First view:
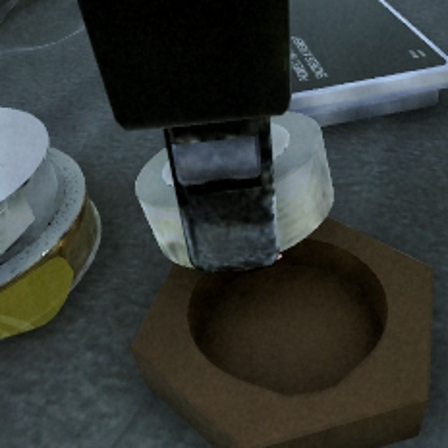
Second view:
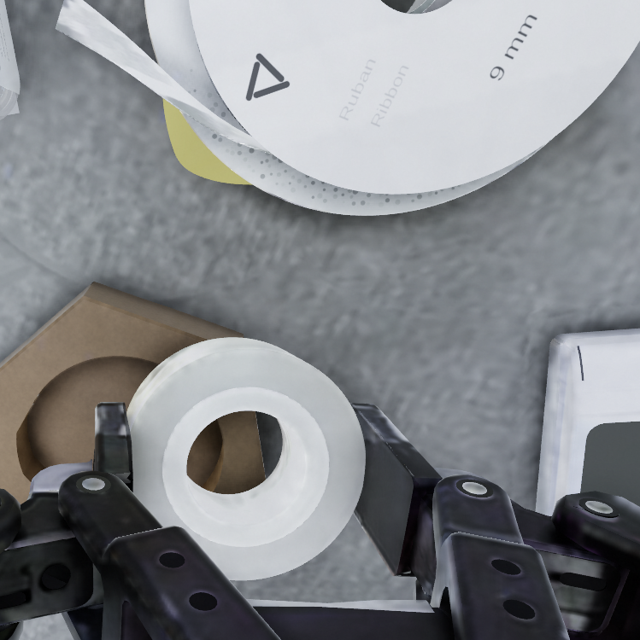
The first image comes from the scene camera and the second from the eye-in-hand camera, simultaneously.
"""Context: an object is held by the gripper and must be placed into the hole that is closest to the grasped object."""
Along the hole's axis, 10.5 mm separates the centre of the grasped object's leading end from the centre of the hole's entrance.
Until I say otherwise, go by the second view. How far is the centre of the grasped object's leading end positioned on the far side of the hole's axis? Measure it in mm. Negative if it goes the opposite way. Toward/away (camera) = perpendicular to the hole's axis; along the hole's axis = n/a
-11.2
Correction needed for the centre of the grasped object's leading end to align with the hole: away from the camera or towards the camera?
Away
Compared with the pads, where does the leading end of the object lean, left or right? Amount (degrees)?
0 degrees
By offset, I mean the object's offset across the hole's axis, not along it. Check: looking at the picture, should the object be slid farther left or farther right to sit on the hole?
Farther left
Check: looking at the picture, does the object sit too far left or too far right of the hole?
Too far right
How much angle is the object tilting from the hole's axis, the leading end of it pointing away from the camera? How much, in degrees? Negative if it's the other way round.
11
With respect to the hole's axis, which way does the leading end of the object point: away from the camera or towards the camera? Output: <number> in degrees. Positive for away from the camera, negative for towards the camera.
11
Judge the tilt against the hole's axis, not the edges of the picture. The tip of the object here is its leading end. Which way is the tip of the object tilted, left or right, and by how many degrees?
Left, 8 degrees
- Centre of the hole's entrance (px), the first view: (285, 305)
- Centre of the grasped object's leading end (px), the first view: (244, 215)
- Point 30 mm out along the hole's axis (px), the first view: (280, 219)
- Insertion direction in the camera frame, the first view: [0.12, 0.69, 0.72]
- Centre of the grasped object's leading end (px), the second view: (225, 444)
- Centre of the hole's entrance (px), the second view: (118, 450)
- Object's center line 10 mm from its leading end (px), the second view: (232, 455)
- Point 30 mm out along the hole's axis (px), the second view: (101, 508)
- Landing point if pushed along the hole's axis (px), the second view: (224, 426)
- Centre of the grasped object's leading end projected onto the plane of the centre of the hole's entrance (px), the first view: (247, 241)
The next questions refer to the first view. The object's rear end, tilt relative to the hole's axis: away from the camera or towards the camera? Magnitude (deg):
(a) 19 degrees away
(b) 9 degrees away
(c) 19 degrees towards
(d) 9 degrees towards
b
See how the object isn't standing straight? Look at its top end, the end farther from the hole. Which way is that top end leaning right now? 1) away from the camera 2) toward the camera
1
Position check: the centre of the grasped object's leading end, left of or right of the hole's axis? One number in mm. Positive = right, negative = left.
-9.2
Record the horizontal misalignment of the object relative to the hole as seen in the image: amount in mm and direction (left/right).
9.2 mm left
